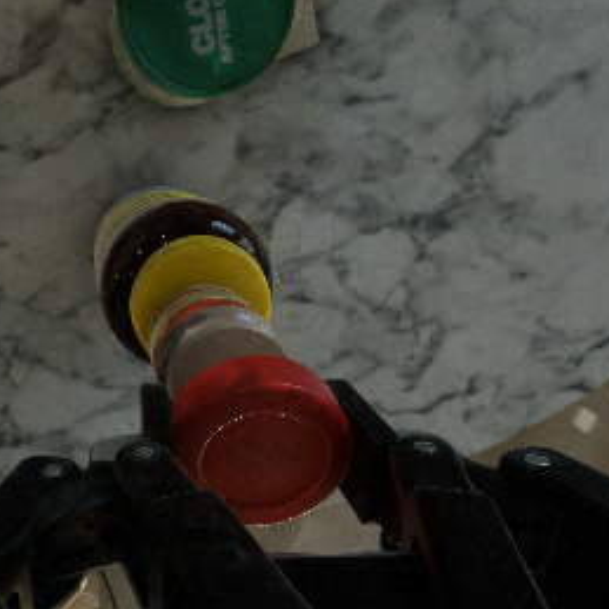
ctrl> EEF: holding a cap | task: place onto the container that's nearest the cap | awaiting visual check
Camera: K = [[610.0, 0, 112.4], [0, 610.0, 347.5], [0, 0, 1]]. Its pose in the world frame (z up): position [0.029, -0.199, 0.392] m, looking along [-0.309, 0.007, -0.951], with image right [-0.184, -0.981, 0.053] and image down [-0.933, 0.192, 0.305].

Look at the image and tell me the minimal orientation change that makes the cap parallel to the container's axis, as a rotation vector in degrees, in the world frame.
[6, 12, 0]
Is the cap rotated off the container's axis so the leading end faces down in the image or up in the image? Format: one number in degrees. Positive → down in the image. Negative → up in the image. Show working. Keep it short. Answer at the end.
Leading end at (250, 427)
10 mm back along its center line: (257, 453)
If it were straight, that would be at (261, 445)
The difference has a component of 8.3 px down in the image
At about 3.75 px/mm, that's 8.3 / 3.75 = 2.2 mm
Its rear end leans asin(2.2 / 10) = 13° that way, so its leading end points up in the image
Final answer: -13
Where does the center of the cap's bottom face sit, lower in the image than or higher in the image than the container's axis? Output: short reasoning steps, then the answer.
Leading end at (250, 427), container at (231, 386)
Gap along the axis ≈ 40.0 mm
Pushed straight on, it lands at (216, 373)
Its miss has a component of 13.3 px up in the image
Scale that way ≈ 2.93 px/mm
Offset = 13.3 / 2.93 = 4.5 mm
Final answer: Higher
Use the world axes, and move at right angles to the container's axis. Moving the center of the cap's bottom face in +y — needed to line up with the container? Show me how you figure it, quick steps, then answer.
Move right ≈ 5.1 mm, along [-0.18, -0.98, 0.00]
Move down in the image ≈ 4.5 mm, along [-0.98, 0.18, 0.00]
y: 5.1 × -0.98 + 4.5 × 0.18 = -4.2 mm
Final answer: No
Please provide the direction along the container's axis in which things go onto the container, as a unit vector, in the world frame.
[0.00, 0.00, -1.00]
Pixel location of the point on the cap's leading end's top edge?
(260, 354)
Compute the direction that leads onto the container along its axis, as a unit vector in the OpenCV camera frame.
[-0.05, -0.30, 0.95]
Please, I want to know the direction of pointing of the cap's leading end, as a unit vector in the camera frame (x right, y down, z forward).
[0.02, -0.51, 0.86]
